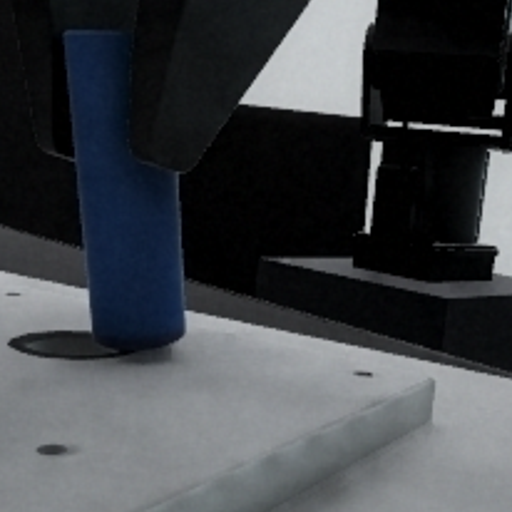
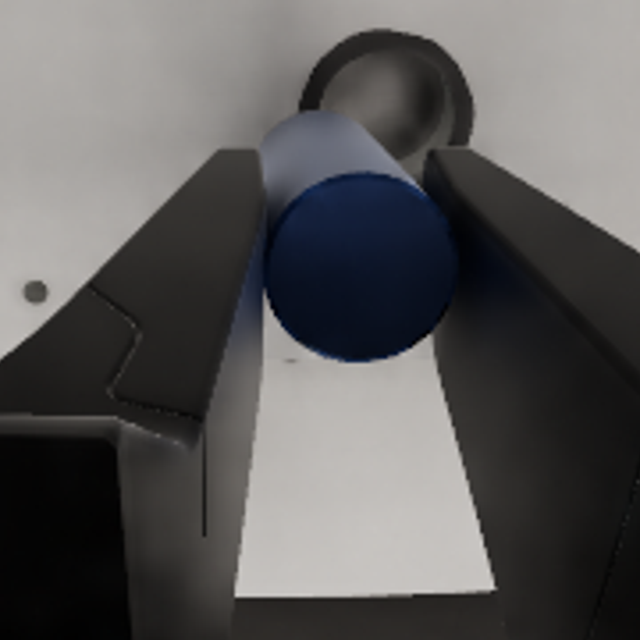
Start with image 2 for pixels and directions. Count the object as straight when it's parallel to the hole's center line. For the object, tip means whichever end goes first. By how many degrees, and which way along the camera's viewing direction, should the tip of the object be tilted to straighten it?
9° toward the camera

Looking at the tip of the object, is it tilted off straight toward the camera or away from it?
Away

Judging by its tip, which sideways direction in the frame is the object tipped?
Left

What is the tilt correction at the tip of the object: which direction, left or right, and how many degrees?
Right, 3°

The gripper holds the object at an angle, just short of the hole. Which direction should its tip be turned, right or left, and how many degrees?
Right, 3 degrees

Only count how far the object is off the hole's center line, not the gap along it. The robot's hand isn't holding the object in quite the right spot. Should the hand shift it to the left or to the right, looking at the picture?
It should shift it to the right.

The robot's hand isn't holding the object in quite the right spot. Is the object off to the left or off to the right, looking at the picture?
It's off to the left.

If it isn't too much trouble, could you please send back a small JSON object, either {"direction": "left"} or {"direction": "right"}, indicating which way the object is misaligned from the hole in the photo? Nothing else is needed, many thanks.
{"direction": "left"}

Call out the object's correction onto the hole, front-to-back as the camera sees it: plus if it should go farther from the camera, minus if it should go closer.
-3.3 mm

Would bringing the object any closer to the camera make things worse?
No
